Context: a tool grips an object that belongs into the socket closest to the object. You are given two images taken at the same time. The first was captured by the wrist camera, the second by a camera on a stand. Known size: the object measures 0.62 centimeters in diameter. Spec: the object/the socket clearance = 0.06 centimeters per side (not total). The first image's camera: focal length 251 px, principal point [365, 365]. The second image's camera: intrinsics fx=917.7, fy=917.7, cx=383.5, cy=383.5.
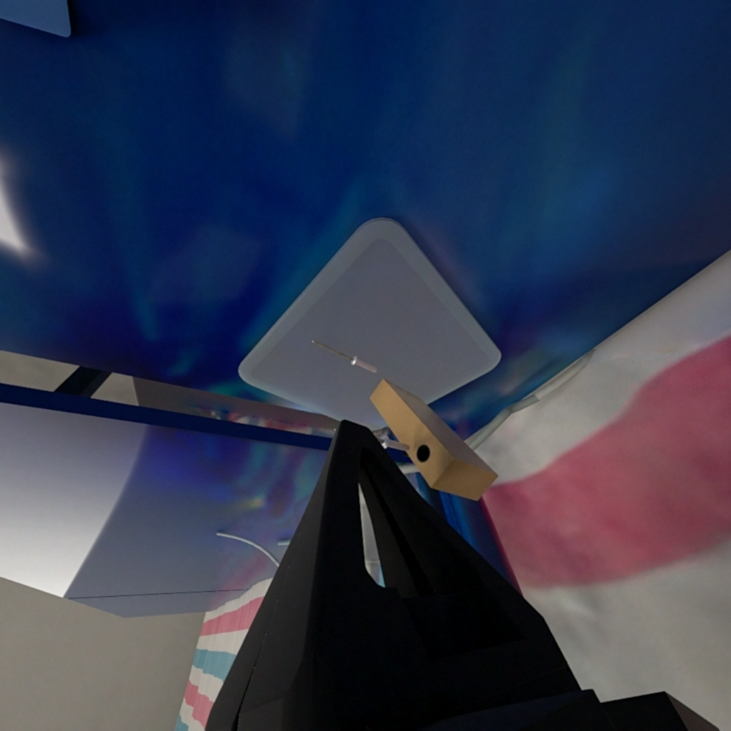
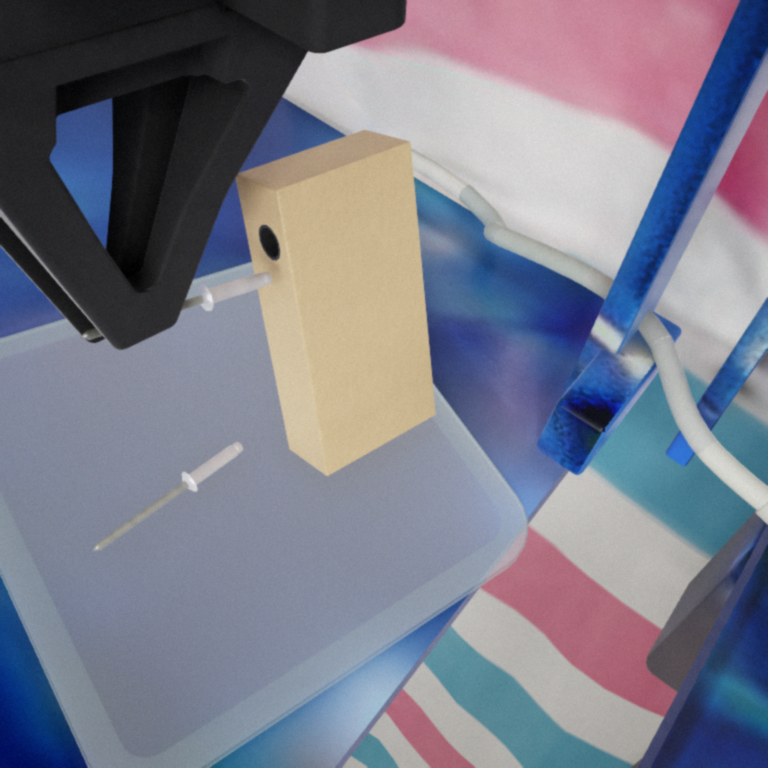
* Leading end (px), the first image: [408, 448]
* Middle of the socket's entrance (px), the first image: [423, 453]
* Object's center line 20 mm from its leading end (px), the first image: [380, 441]
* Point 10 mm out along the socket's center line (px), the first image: [409, 448]
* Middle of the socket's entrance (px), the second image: [269, 242]
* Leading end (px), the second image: [270, 277]
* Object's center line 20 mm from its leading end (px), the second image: [195, 300]
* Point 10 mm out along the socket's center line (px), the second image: [232, 257]
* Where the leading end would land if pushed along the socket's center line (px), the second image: [282, 272]
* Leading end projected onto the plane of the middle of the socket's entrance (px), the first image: [412, 449]
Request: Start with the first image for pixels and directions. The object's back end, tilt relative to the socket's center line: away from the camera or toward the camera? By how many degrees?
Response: 4.5° toward
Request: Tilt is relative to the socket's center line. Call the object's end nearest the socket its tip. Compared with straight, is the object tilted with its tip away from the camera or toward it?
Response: It's tilted with its tip away from the camera.
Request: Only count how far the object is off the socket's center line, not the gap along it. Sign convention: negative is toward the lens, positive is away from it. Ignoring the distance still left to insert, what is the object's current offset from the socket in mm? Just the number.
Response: 7.4
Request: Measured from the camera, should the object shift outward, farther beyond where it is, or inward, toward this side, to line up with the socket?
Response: Inward
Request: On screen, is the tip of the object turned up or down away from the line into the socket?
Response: up
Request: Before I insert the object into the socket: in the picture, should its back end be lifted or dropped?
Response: Lifted
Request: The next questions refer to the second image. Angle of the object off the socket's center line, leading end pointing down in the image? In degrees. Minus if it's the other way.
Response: +4.5
